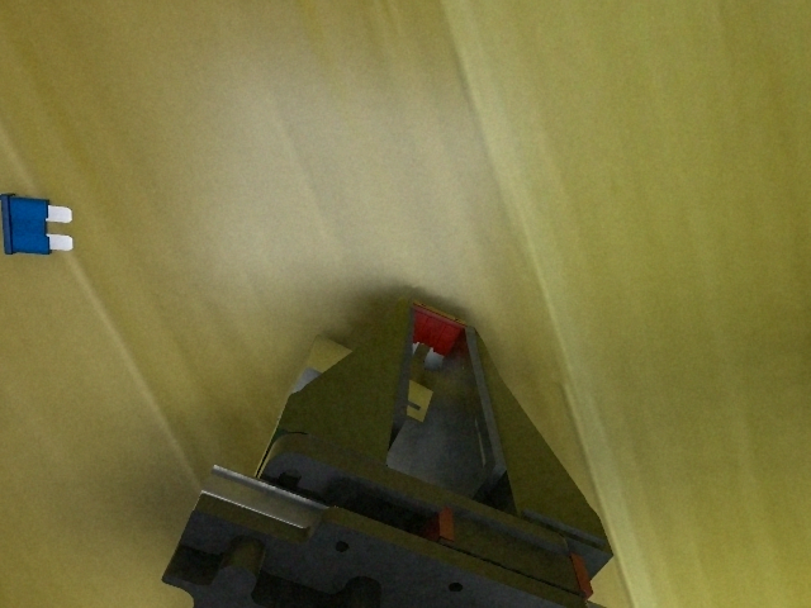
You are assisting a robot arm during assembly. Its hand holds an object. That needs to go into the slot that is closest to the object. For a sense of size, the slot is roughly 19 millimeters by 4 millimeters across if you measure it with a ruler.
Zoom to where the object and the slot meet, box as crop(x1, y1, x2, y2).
crop(340, 280, 490, 430)
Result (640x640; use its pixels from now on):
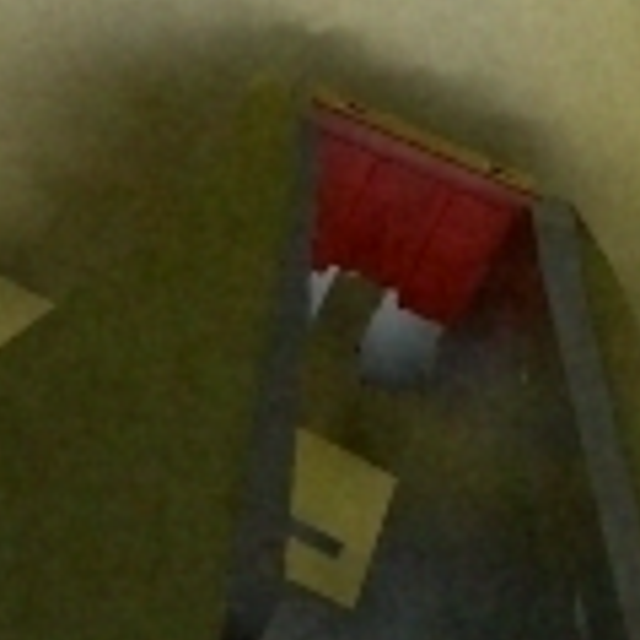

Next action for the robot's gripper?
Swing the object's tail end 5° right, pivoting on its leading end. Twist it 2° counterclockwise, as seen from its tail end. Shift the object 2 mm towards the camera. Then push it straight in.

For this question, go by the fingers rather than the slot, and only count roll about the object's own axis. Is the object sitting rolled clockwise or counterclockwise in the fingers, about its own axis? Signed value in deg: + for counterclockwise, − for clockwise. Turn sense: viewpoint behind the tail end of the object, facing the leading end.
-3
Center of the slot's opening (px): (242, 502)
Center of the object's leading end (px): (321, 364)
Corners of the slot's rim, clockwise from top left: (134, 437), (345, 542), (350, 566), (134, 459)
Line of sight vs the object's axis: 72°
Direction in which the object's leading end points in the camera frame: [-0.41, 0.89, 0.22]
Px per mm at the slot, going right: 13.0
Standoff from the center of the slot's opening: 12 mm
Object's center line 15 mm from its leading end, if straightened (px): (419, 200)
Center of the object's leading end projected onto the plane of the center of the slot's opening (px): (244, 494)
